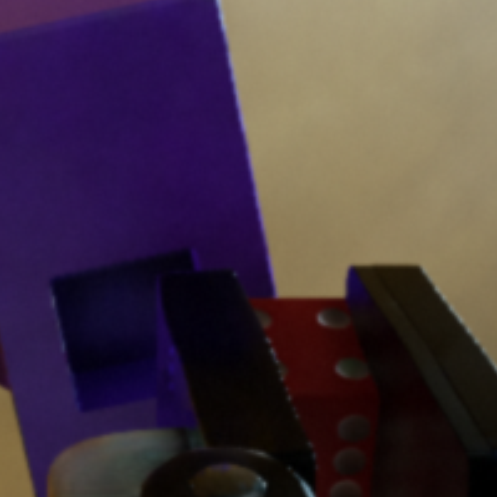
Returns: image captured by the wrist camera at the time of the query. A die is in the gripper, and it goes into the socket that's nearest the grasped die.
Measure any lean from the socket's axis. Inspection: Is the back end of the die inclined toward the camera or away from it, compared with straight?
The back end is inclined 11.3° away from the camera.
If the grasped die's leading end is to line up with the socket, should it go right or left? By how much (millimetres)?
12 mm left
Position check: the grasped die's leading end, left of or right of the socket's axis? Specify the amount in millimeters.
12 mm right
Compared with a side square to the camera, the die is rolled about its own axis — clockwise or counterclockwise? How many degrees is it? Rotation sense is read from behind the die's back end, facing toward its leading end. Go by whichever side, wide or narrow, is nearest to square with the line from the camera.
18.8 deg clockwise
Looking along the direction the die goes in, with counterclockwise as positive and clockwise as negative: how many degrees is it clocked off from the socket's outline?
-12.9°
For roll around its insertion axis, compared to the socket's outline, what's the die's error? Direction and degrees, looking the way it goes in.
Clockwise 12.9°
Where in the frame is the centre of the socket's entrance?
(136,331)
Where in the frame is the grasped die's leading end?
(276,357)
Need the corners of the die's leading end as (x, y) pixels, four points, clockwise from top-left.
(205,294), (361,293), (345,418), (194,420)
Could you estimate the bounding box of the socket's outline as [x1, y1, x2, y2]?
[47, 246, 224, 413]
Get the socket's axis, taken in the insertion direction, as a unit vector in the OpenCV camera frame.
[-0.01, -0.22, 0.98]
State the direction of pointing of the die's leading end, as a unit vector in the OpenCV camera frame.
[-0.02, -0.41, 0.91]
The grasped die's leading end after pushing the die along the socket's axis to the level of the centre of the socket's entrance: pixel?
(250,299)
